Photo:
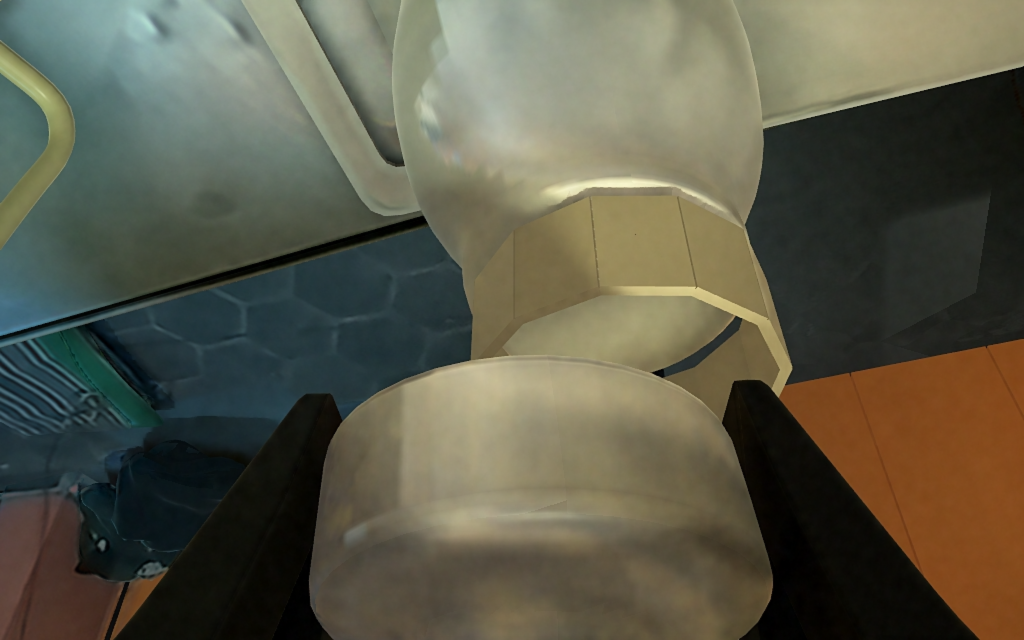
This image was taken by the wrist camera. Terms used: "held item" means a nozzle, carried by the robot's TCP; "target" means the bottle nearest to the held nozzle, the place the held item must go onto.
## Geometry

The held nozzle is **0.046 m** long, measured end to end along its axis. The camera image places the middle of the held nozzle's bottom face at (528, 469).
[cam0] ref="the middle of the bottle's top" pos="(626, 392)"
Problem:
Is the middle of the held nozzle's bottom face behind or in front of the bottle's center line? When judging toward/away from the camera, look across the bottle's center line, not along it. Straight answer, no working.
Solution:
In front
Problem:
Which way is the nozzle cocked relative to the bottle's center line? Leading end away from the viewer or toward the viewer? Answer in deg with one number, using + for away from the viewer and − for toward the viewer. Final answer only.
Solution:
1
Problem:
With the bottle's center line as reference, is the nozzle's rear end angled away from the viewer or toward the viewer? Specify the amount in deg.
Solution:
Toward, 1 degree
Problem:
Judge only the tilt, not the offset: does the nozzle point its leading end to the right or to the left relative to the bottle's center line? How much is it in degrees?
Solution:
Right, 1 degree
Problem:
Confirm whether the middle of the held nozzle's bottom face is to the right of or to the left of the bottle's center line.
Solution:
Left
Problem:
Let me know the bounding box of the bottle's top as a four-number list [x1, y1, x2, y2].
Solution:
[470, 285, 788, 470]
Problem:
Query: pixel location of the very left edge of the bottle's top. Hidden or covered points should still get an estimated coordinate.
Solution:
(470, 401)
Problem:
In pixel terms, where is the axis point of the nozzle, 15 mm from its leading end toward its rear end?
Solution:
(528, 604)
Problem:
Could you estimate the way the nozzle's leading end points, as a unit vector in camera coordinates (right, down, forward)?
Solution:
[0.02, -0.75, 0.66]
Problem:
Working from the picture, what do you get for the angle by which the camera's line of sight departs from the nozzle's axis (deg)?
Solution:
60 degrees
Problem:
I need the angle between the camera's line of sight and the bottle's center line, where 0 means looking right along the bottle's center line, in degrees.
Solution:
55 degrees
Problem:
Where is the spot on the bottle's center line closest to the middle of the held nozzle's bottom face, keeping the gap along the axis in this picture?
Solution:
(637, 480)
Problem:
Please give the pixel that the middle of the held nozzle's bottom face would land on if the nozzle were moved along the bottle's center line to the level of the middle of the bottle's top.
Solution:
(527, 380)
